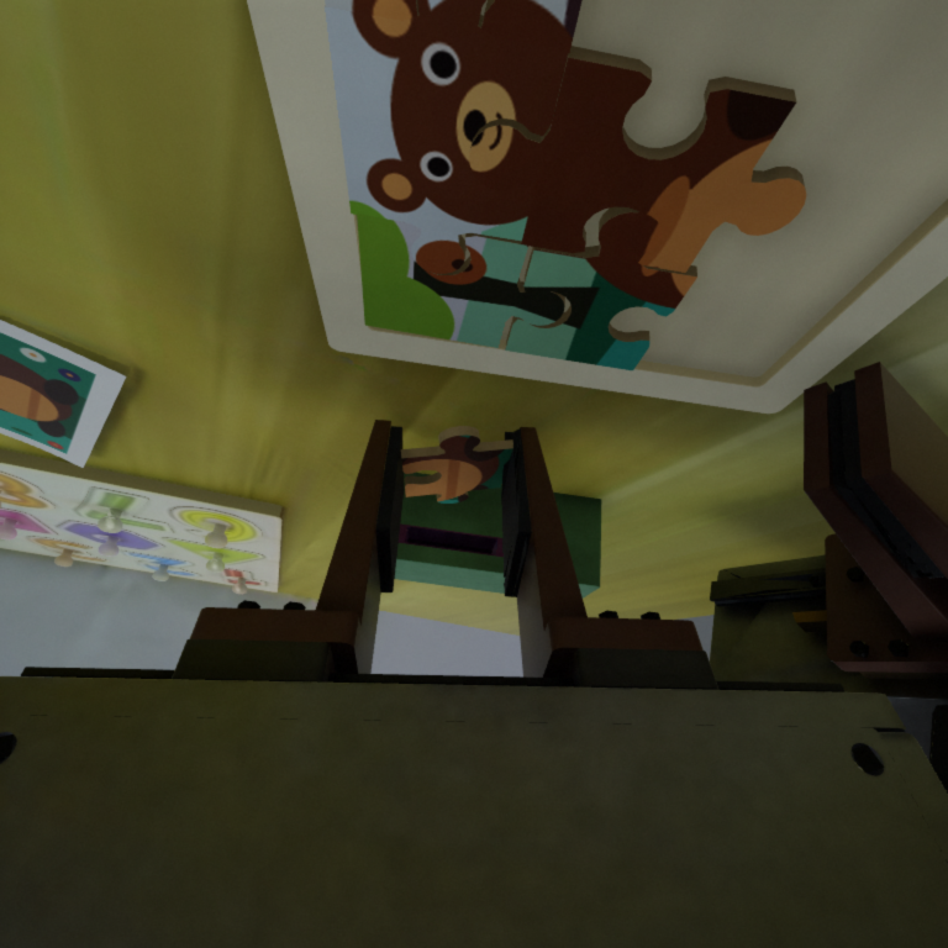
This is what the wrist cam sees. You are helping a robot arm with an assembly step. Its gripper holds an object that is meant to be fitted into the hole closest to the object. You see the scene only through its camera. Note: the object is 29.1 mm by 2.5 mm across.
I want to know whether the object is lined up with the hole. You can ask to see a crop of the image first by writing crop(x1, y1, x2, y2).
crop(350, 350, 560, 560)
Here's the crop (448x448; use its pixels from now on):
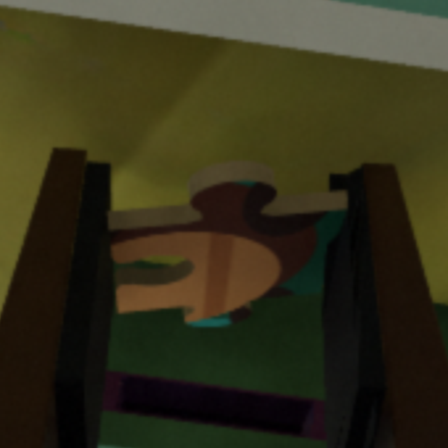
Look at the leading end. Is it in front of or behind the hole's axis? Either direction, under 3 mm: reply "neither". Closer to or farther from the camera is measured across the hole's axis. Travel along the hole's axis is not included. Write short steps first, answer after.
Leading end at (215, 318), hole at (216, 405)
Gap along the axis ≈ 20.7 mm
Pushed straight in, it lands at (208, 361)
Its miss has a component of 41.3 px away from the viewer
Scale that way ≈ 5.74 px/mm
Offset = 41.3 / 5.74 = 7.2 mm
Answer: Behind
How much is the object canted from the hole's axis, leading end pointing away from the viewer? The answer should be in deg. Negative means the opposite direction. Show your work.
If it were straight, the object would be seen about 21° from end-on
It's seen about 19° from end-on
Its back end leans 21 - 19 = 2° toward the viewer, so its leading end points away from the viewer
Answer: 2
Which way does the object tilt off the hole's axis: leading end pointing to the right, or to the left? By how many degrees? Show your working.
Leading end at (215, 318)
50 mm back along its center line: (234, 170)
If it were straight, that would be at (244, 163)
The difference has a component of 8.1 px to the left
At about 8.92 px/mm, that's 8.1 / 8.92 = 0.9 mm
Its back end leans asin(0.9 / 50) = 1° that way, so its leading end points to the right
Answer: Right, 1°
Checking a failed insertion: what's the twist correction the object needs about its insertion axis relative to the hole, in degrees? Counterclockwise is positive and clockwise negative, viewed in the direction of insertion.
-14°
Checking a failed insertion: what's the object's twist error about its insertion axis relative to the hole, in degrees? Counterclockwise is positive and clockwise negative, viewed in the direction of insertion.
14°
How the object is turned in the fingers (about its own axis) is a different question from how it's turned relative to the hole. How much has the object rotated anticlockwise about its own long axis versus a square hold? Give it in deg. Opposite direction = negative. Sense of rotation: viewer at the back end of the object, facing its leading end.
9
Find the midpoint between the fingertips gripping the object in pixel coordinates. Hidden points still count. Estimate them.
(220, 238)
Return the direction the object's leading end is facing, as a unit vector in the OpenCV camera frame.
[-0.08, 0.38, 0.92]
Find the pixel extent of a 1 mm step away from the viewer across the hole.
5.8
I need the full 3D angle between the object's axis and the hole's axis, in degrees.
2°
